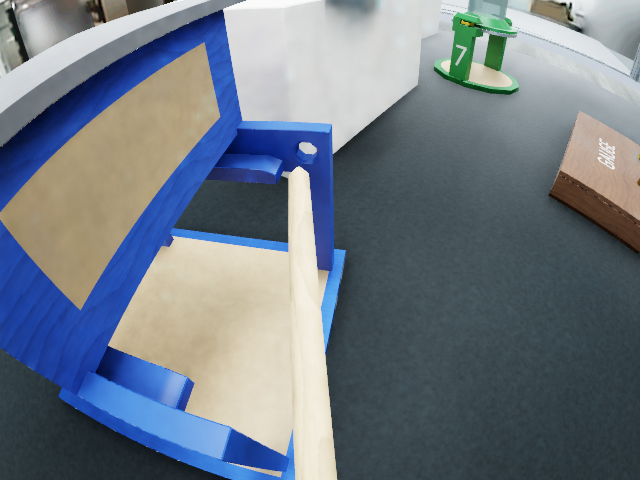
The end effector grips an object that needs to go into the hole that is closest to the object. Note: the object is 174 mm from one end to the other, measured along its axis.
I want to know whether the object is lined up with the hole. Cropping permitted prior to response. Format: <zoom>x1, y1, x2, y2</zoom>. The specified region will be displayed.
<zoom>230, 120, 330, 220</zoom>
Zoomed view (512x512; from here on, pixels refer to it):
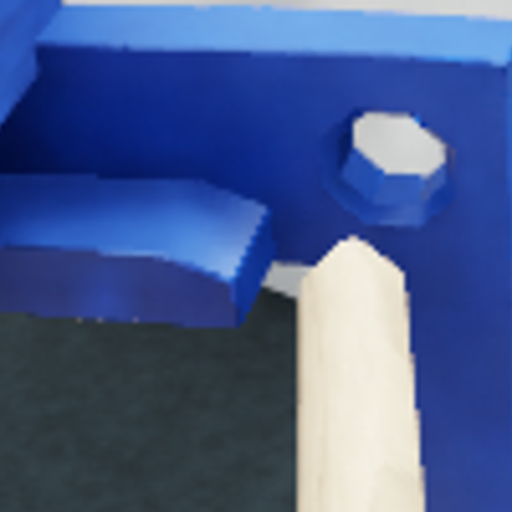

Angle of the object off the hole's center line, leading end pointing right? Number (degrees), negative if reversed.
-12

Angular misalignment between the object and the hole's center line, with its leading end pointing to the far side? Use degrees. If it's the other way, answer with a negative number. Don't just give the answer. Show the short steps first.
Leading end at [351, 256]
20 mm back along its center line: [357, 400]
If it were straight, that would be at [285, 420]
The difference has a component of 37.0 px to the near side
At about 9.84 px/mm, that's 37.0 / 9.84 = 3.8 mm
Its back end leans asin(3.8 / 20) = 11° that way, so its leading end points to the far side
Answer: 11
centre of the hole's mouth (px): [387, 168]
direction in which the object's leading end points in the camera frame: [-0.07, -0.68, 0.73]
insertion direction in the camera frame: [0.19, -0.74, 0.64]
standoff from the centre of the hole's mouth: 12.6 mm
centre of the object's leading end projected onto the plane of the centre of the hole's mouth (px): [387, 170]
